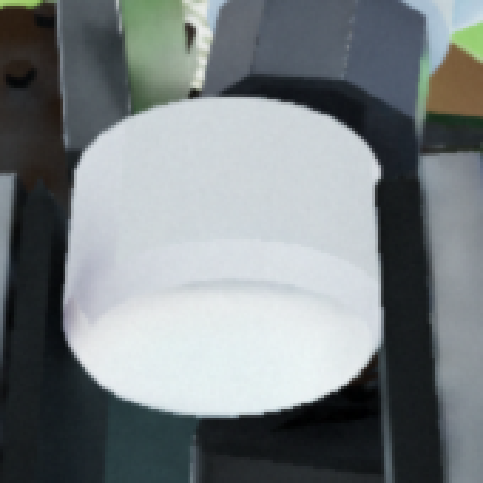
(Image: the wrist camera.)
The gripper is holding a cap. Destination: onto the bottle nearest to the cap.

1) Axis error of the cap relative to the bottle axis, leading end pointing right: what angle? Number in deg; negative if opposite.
-10
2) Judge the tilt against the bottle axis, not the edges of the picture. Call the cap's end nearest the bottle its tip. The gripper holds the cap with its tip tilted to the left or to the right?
The tip is tilted to the left.
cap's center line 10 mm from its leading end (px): [229, 312]
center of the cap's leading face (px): [229, 188]
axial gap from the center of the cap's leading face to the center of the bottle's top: 5.1 mm
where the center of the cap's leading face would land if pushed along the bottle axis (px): [242, 128]
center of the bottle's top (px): [309, 137]
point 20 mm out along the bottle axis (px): [264, 394]
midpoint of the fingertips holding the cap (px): [234, 250]
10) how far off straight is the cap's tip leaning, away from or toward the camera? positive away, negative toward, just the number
+5°
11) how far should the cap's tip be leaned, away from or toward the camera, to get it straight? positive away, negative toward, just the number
-5°
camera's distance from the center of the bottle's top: 10.7 cm
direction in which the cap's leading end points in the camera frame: [-0.08, -0.76, 0.64]
